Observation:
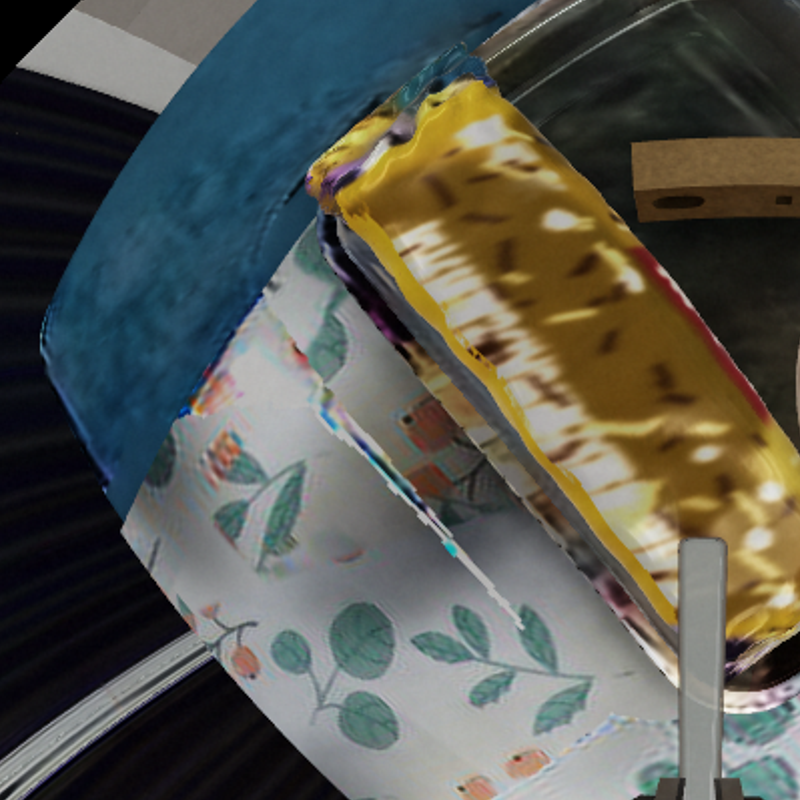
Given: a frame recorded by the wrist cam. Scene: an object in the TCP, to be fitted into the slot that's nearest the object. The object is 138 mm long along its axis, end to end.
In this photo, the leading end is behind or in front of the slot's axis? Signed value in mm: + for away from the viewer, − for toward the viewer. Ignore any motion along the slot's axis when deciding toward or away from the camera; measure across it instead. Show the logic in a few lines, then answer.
Leading end at (702, 536), slot at (678, 202)
Gap along the axis ≈ 100.6 mm
Pushed straight in, it lands at (677, 191)
Its miss has a component of 10.6 px toward the viewer
Scale that way ≈ 1.94 px/mm
Offset = 10.6 / 1.94 = 5.5 mm
=> -5.5

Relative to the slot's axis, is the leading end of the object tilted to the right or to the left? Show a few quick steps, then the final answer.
Leading end at (702, 536)
50 mm back along its center line: (700, 739)
If it were straight, that would be at (713, 739)
The difference has a component of 13.0 px to the left
At about 4.01 px/mm, that's 13.0 / 4.01 = 3.2 mm
Its rear end leans asin(3.2 / 50) = 4° that way, so its leading end points to the right
=> right
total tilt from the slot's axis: 4°
